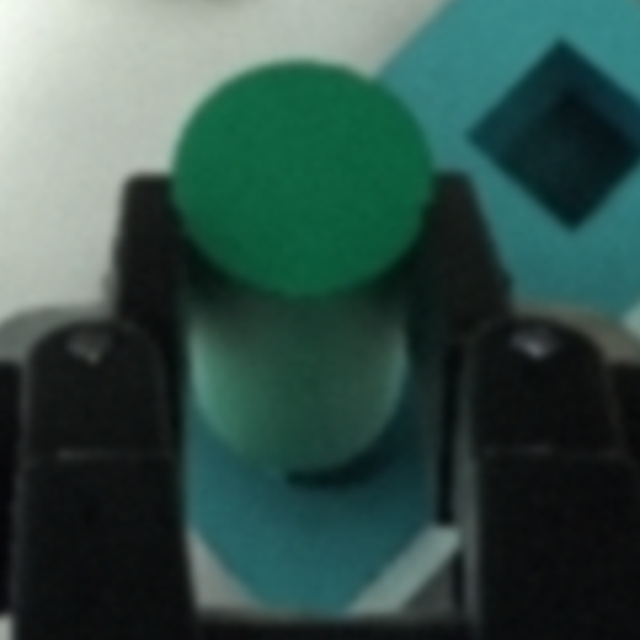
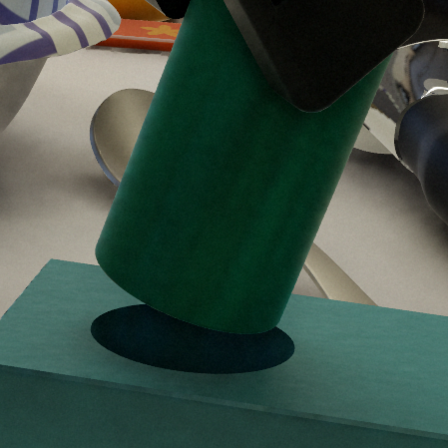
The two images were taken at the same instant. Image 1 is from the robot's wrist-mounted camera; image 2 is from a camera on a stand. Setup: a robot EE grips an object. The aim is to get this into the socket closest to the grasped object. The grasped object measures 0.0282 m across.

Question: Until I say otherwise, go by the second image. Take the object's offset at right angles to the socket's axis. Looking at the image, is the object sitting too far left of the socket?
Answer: Yes
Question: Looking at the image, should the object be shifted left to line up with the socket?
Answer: No
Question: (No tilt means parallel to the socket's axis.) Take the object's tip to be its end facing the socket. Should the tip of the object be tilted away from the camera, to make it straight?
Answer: No
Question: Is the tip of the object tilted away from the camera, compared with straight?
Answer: Yes
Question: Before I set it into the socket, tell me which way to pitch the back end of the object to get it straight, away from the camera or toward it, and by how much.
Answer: Away from the camera by 3°
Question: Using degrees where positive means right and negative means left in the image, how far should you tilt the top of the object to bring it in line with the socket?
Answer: -15°
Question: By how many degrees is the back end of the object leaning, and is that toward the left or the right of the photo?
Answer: 15°, toward the right.
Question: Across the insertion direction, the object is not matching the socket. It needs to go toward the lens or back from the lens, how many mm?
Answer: Toward the lens, 2.5 mm.
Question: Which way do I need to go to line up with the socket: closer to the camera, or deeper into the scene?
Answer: Closer to the camera.
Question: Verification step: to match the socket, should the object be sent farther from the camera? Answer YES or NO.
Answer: NO
